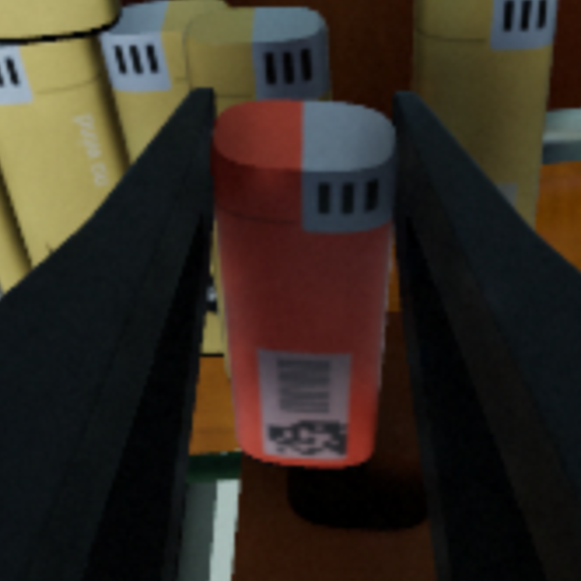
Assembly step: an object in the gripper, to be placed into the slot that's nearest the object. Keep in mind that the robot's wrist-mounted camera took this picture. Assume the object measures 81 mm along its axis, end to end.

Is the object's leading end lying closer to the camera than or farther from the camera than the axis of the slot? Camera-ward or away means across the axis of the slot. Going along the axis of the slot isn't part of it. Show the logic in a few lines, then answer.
Leading end at (305, 431), slot at (358, 488)
Gap along the axis ≈ 10.0 mm
Pushed straight in, it lands at (306, 469)
Its miss has a component of 17.1 px farther from the camera
Scale that way ≈ 6.37 px/mm
Offset = 17.1 / 6.37 = 2.7 mm
=> Farther

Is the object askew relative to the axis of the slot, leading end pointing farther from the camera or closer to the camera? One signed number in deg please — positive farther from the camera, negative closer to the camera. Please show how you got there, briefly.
If it were straight, the object would be seen about 32° from end-on
It's seen about 22° from end-on
Its tail end leans 32 - 22 = 10° closer to the camera, so its leading end points farther from the camera
=> 10

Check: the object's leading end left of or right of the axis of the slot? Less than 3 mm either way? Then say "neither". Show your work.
Leading end at (305, 431), slot at (358, 488)
Gap along the axis ≈ 10.0 mm
Pushed straight in, it lands at (306, 469)
Its miss has a component of 51.8 px left
Scale that way ≈ 5.5 px/mm
Offset = 51.8 / 5.5 = 9.4 mm
=> Left
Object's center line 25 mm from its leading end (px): (304, 359)
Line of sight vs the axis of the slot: 30°
